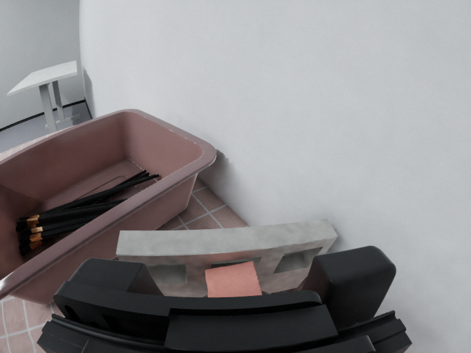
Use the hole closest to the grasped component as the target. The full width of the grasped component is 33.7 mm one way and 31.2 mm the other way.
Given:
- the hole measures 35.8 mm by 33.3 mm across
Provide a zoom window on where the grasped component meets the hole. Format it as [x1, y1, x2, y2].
[180, 200, 300, 320]
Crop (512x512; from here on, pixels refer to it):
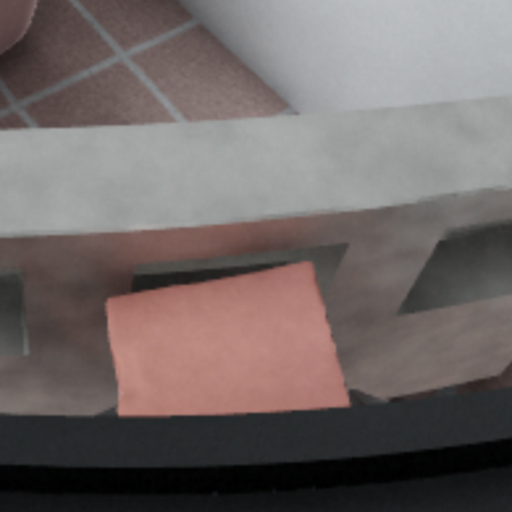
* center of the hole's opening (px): (231, 301)
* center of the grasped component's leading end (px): (217, 320)
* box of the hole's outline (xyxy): [125, 242, 350, 349]
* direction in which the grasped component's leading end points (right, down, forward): [-0.17, -0.58, 0.80]
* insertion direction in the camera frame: [-0.19, -0.61, 0.77]
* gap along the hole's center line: 3 mm
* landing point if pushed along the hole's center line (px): (214, 304)
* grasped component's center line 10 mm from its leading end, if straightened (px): (228, 371)

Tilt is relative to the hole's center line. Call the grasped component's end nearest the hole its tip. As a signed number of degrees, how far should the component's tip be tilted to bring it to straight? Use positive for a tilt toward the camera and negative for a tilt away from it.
+3°

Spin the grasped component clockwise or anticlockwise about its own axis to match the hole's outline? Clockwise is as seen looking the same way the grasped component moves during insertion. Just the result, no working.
clockwise

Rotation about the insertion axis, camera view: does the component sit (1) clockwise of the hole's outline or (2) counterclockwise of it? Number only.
2

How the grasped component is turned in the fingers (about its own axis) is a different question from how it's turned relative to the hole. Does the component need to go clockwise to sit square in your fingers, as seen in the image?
Yes

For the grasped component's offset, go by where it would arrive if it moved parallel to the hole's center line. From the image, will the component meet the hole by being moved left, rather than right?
No

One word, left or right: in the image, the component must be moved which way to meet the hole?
right
